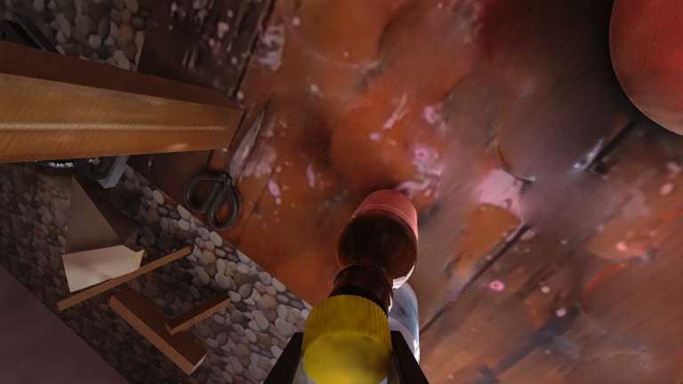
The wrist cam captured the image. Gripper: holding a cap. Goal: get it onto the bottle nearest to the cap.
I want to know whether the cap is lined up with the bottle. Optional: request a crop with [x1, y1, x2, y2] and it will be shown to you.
[280, 254, 410, 384]
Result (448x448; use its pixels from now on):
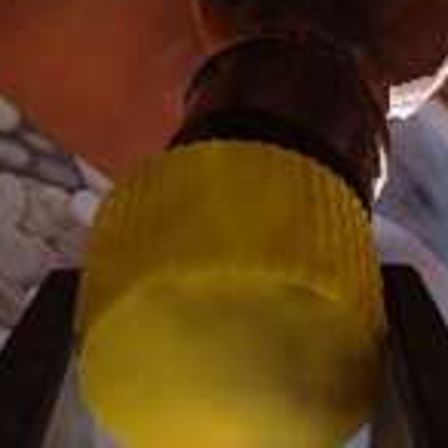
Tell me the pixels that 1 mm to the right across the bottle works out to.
9.0
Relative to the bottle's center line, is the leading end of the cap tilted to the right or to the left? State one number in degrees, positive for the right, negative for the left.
-16
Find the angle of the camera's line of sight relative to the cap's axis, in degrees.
51
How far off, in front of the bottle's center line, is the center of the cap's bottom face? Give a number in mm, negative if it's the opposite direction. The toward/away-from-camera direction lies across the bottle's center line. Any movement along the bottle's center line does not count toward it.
-1.8
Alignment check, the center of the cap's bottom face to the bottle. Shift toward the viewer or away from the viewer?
toward
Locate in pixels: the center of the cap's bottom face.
(230, 248)
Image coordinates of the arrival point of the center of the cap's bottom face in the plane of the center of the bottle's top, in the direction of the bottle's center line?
(242, 214)
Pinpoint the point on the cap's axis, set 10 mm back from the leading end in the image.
(230, 338)
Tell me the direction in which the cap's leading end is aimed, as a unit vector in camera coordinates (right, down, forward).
[0.03, -0.38, 0.93]
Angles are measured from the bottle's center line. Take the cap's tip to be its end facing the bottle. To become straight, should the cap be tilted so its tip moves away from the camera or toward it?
It should be tilted so its tip moves away from the camera.
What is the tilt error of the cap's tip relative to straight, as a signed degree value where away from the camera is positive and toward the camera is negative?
-5°
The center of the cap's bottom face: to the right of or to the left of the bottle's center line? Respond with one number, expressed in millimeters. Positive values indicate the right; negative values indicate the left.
-1.6
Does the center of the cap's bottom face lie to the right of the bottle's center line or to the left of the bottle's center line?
left
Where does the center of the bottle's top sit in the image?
(259, 207)
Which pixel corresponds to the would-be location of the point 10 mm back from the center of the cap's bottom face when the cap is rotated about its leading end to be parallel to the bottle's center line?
(204, 322)
